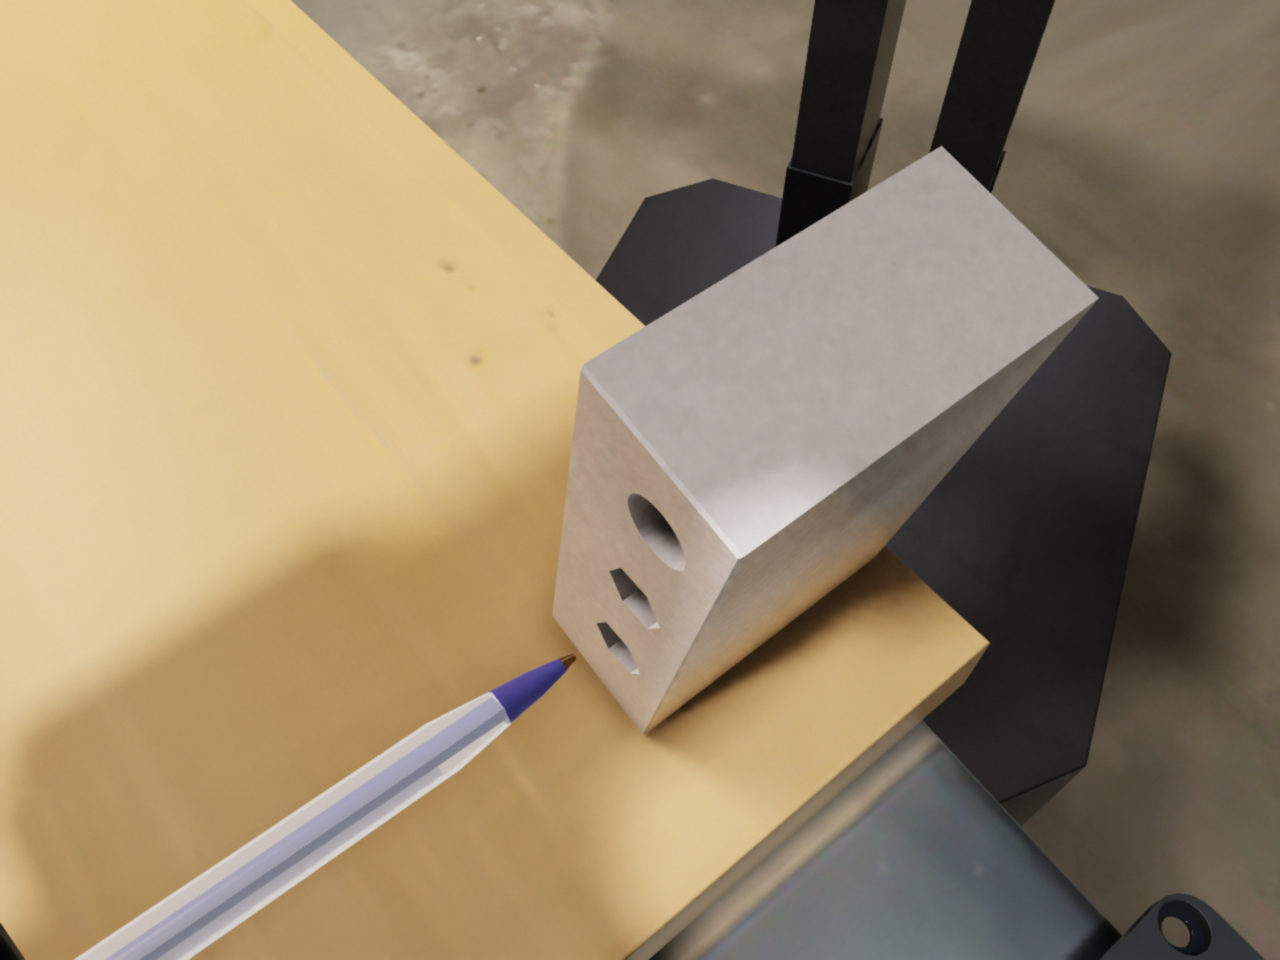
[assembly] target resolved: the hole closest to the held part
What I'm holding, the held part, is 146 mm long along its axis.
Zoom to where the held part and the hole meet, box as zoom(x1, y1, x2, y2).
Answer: zoom(360, 490, 750, 880)
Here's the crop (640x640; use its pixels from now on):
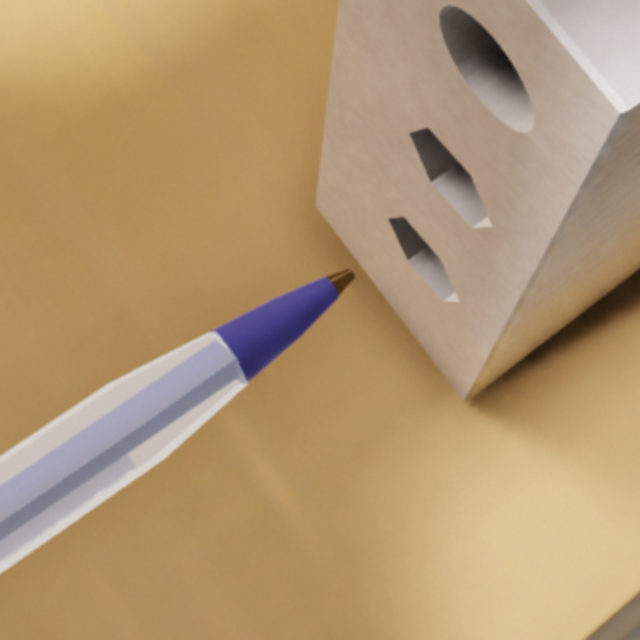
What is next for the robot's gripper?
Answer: Swing the held part's tail end 4 degrees further from the camera, pivoting on its leading end. Move the held part 1.7 mm toward the top of the picture and 4.5 mm nearer to the camera. Then slide it straight in.
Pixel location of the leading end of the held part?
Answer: [353, 272]
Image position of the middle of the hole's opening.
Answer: [450, 178]
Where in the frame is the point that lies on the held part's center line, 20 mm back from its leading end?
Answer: [157, 406]
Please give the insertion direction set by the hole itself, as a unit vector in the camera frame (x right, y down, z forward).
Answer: [0.78, -0.52, 0.33]
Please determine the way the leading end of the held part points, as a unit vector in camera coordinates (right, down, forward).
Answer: [0.78, -0.48, 0.40]
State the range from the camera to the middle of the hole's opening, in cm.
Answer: 15.4 cm
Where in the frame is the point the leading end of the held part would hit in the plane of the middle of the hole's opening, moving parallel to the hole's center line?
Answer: [450, 202]
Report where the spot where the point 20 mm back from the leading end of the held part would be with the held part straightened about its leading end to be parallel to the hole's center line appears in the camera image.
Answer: [158, 412]
